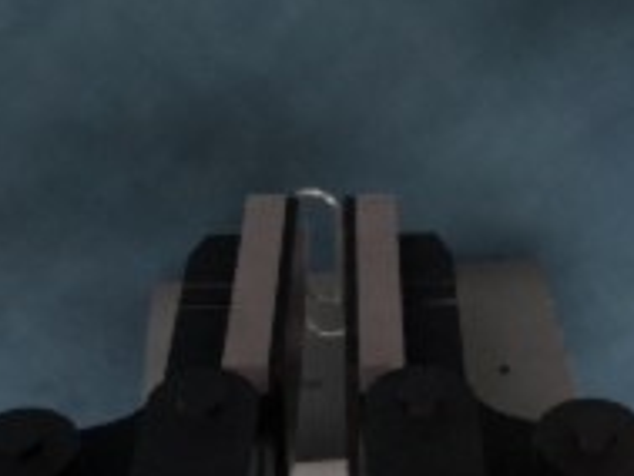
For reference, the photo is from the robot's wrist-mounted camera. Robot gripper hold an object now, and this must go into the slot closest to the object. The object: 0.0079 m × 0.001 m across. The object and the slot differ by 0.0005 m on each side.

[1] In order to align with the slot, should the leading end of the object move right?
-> No
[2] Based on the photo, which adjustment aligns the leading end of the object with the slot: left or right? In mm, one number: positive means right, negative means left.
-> -5.0
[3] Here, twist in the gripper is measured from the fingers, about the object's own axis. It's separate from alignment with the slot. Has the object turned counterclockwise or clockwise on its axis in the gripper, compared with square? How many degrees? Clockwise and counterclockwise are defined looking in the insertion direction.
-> 16 degrees clockwise
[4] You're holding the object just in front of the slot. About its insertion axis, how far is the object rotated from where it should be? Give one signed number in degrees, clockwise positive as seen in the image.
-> +20°
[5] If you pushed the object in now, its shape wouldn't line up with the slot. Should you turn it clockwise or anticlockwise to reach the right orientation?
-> Turn it anticlockwise.
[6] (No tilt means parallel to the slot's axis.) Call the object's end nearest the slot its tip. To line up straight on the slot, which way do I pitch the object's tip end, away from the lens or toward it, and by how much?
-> Toward the lens, 11°
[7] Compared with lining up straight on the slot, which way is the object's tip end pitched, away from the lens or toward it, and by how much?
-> Away from the lens, 11°
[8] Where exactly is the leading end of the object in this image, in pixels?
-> [325, 334]
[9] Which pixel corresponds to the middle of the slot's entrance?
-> [293, 385]
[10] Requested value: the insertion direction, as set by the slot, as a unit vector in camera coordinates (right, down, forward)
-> [-0.01, 0.83, 0.56]
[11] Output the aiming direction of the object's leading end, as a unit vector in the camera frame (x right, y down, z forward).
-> [-0.03, 0.71, 0.71]
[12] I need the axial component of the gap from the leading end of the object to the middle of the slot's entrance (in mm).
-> 9.7
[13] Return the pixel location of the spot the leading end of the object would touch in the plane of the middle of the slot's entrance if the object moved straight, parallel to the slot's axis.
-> [328, 385]
